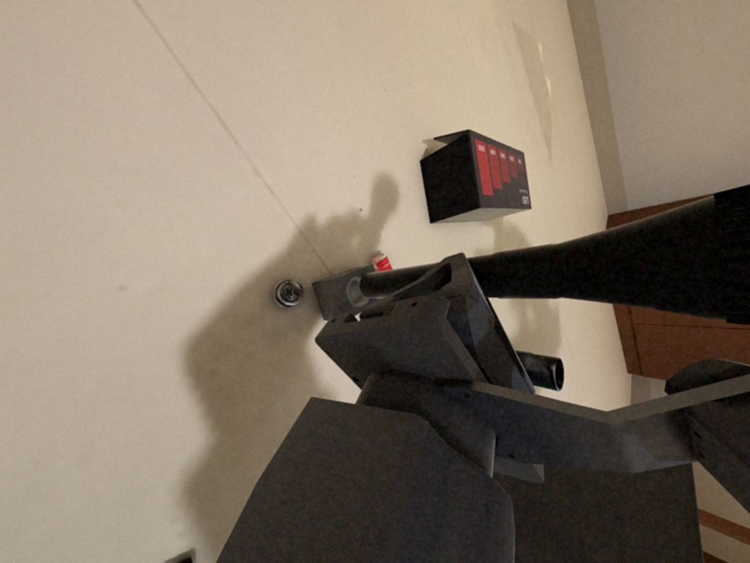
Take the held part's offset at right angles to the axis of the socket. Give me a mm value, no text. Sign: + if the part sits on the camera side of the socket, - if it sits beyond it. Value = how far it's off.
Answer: -12.5
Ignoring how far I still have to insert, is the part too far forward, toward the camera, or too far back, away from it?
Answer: It's too far back.
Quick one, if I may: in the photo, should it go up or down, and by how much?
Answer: Down, 5.9 mm
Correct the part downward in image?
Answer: Yes
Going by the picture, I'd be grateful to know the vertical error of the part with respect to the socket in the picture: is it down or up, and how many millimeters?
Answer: Up, 5.9 mm
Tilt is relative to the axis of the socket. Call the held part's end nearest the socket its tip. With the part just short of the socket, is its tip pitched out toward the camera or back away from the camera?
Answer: Back away from the camera
